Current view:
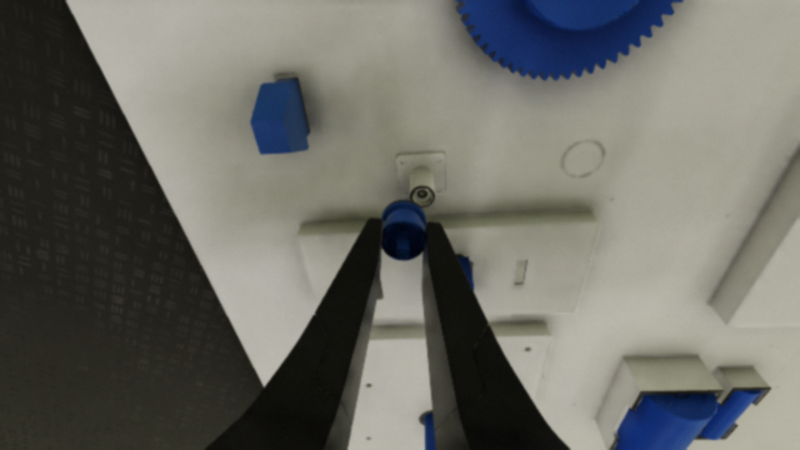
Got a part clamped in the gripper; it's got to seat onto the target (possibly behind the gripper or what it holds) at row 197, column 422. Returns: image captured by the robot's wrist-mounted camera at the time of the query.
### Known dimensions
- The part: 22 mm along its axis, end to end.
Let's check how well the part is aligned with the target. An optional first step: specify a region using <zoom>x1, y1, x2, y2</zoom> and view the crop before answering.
<zoom>330, 160, 460, 290</zoom>
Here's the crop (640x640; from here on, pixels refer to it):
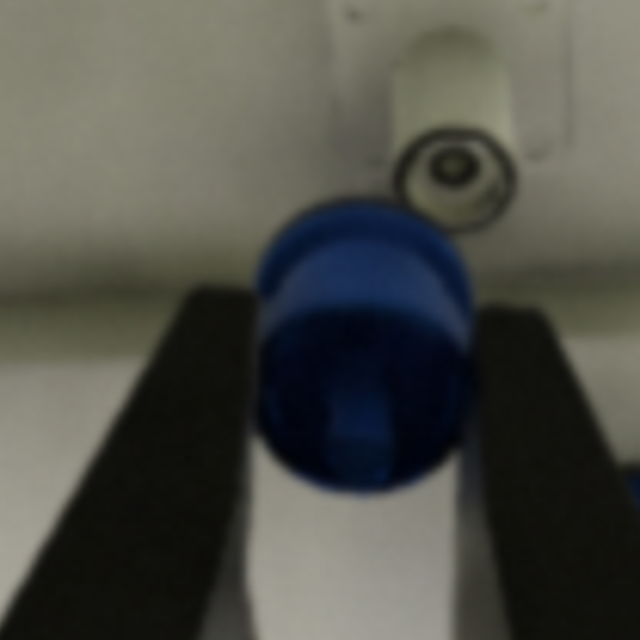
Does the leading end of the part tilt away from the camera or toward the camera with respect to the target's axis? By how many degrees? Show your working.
Leading end at (362, 295)
20 mm back along its center line: (360, 441)
If it were straight, that would be at (355, 494)
The difference has a component of 48.6 px toward the camera
At about 13.34 px/mm, that's 48.6 / 13.34 = 3.6 mm
Its tail end leans asin(3.6 / 20) = 10° that way, so its leading end points away from the camera
So: 10 deg away
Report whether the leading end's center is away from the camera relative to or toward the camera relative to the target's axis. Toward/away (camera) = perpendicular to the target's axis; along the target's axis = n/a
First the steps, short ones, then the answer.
Leading end at (362, 295), target at (455, 184)
Gap along the axis ≈ 6.8 mm
Pushed straight on, it lands at (364, 239)
Its miss has a component of 54.8 px away from the camera
Scale that way ≈ 12.29 px/mm
Offset = 54.8 / 12.29 = 4.5 mm
So: Away
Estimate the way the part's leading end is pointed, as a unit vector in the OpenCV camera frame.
[0.01, -0.43, 0.90]
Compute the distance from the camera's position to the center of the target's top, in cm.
12.6 cm
